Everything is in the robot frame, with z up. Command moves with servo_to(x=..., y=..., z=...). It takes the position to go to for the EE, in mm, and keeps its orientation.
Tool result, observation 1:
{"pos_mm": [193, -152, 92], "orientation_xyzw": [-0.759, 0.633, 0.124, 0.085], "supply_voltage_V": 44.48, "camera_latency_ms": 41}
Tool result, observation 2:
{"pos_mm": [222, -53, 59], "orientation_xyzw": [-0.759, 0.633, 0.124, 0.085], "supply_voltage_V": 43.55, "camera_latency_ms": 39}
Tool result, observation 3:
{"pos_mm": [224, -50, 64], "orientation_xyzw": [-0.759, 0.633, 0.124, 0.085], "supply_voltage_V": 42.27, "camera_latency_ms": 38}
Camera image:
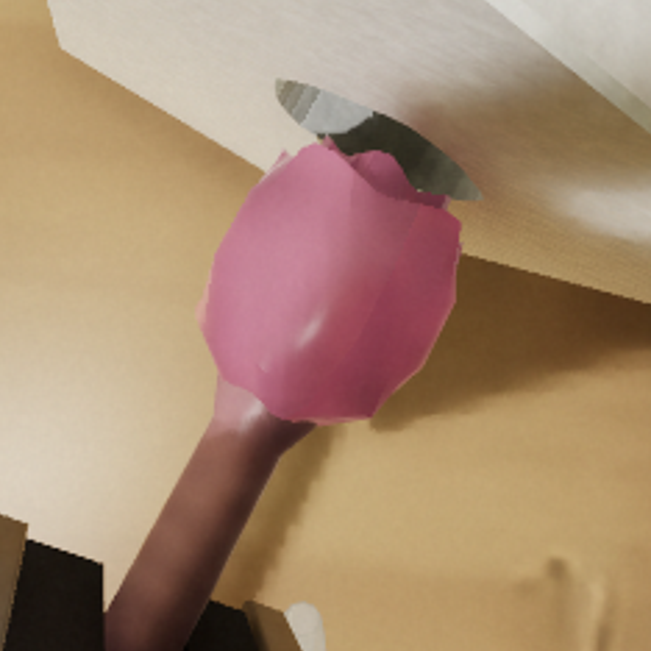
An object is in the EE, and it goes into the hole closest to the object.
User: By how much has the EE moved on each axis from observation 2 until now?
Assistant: [2, 3, 5]

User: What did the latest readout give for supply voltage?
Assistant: 42.27 V

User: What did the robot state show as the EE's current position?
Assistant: [224, -50, 64]
